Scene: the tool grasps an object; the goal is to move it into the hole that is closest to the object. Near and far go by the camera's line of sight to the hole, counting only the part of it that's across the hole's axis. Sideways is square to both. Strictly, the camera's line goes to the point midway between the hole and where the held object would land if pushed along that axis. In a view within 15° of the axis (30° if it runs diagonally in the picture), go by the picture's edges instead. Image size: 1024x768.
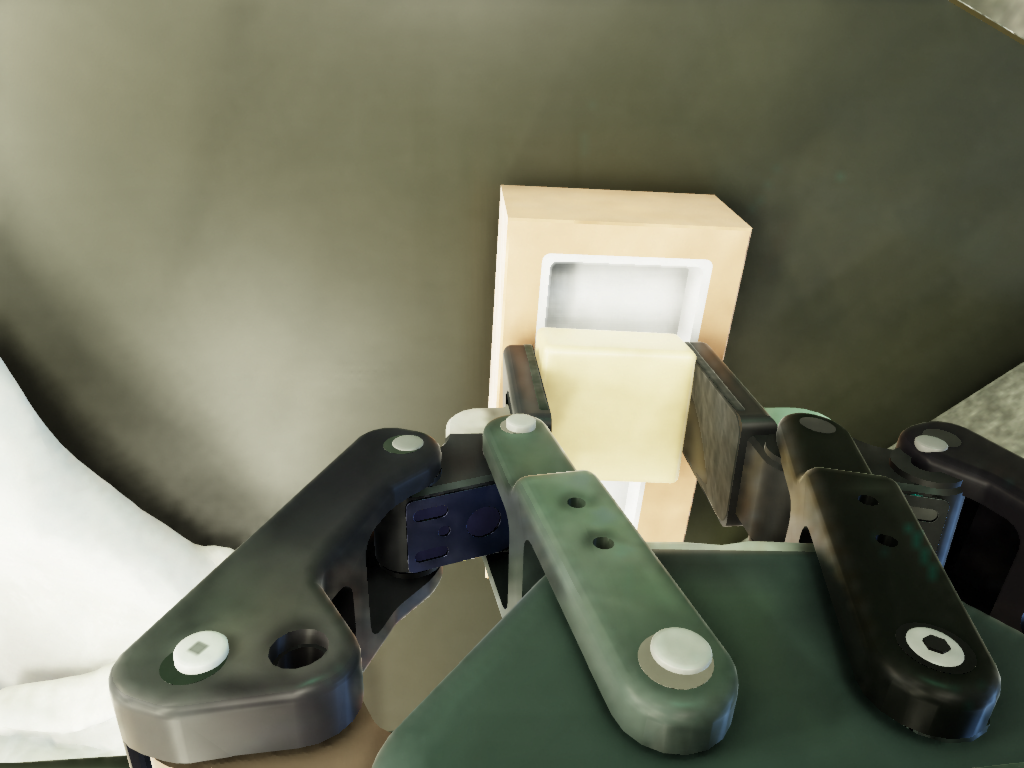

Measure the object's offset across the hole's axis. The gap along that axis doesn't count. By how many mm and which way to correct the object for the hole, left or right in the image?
8.7 mm right
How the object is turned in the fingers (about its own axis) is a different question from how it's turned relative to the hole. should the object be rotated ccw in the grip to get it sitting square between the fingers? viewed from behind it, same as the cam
yes
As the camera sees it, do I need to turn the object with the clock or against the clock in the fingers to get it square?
against
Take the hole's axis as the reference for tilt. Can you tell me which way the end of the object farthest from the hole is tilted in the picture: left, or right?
Right
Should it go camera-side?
Yes.
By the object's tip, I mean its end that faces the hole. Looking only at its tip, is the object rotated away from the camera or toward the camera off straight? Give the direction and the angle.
Away from the camera, 8.5°
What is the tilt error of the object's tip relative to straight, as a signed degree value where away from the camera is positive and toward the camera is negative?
+8.5°
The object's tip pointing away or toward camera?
away
